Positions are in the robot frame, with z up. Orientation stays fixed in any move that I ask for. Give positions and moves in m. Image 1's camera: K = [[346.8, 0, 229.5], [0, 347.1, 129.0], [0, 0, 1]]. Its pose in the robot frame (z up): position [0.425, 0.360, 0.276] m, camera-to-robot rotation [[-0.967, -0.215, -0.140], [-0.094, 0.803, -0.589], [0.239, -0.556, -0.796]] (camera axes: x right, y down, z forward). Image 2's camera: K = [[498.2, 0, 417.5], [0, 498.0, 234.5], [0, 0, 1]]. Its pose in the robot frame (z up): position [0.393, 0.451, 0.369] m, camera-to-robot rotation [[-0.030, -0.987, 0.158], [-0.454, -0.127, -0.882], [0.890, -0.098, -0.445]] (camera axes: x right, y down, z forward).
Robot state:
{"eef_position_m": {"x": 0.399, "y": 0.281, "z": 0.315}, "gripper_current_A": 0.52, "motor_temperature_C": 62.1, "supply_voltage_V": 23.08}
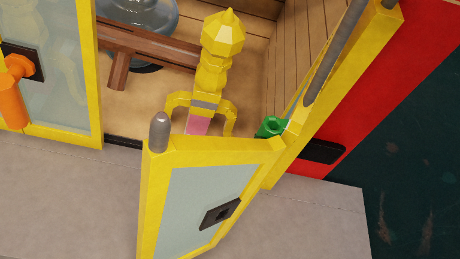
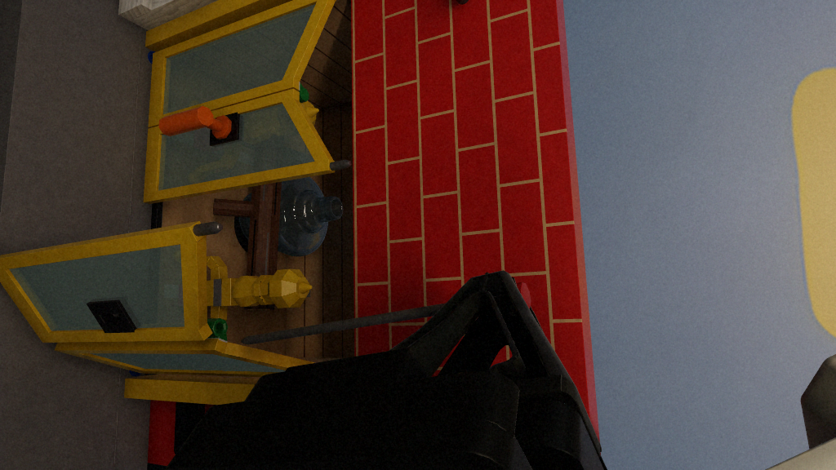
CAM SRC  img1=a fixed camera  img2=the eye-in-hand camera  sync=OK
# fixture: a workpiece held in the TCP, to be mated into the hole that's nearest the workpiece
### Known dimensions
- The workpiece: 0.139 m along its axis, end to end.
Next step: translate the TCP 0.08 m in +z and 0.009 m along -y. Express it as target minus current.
{"x": 0.000, "y": -0.009, "z": 0.080}
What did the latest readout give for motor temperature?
62.1 C
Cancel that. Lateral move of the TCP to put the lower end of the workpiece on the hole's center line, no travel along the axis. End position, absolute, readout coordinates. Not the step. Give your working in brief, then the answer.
Now at {"x": 0.399, "y": 0.281, "z": 0.315}
Move by {"x": 0.006, "y": -0.001, "z": 0.000}
x: 0.399 + 0.006 = 0.405
y: 0.281 - 0.001 = 0.280
z: 0.315 + 0.000 = 0.315
So: {"x": 0.405, "y": 0.280, "z": 0.315}
